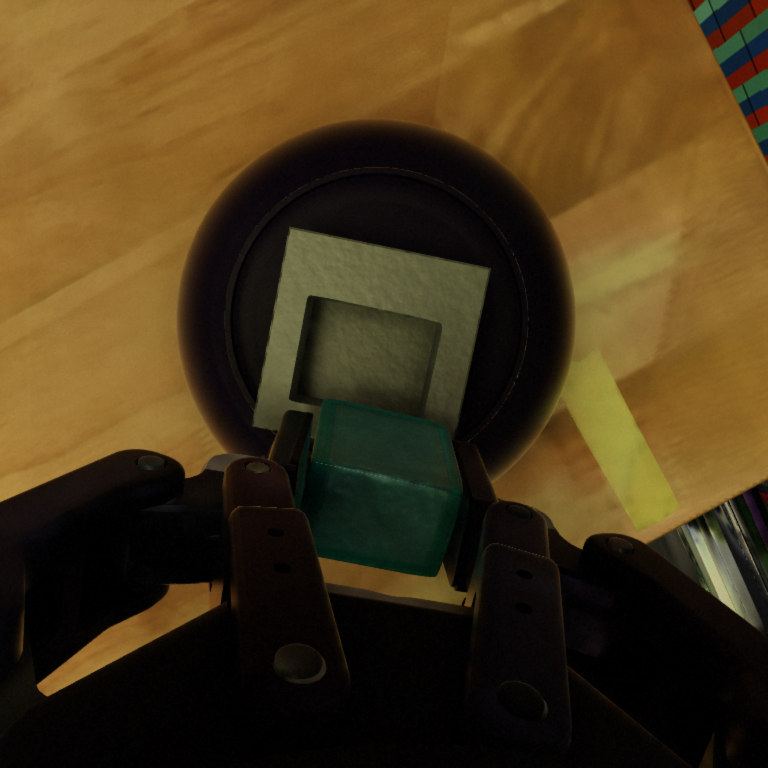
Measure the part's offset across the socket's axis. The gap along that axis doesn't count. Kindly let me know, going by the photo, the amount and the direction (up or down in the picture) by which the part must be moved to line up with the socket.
Up, 23.2 mm
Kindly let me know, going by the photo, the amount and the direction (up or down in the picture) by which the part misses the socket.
Down, 23.2 mm
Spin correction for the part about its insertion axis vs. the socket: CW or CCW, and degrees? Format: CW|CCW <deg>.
CCW 2
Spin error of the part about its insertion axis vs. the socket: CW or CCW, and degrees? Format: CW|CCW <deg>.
CW 2
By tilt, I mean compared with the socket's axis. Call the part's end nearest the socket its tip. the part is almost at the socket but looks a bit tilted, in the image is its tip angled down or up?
its tip is angled up.
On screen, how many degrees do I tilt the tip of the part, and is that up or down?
16°, down
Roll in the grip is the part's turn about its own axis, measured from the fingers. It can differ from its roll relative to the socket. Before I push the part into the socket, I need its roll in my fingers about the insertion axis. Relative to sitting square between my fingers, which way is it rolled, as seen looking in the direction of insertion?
Clockwise
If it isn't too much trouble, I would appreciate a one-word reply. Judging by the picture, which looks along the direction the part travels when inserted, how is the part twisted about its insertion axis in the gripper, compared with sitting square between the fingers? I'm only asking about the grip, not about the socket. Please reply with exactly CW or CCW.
CW
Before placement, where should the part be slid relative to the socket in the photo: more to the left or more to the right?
It should be slid more to the left.
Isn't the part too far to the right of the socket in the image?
Yes
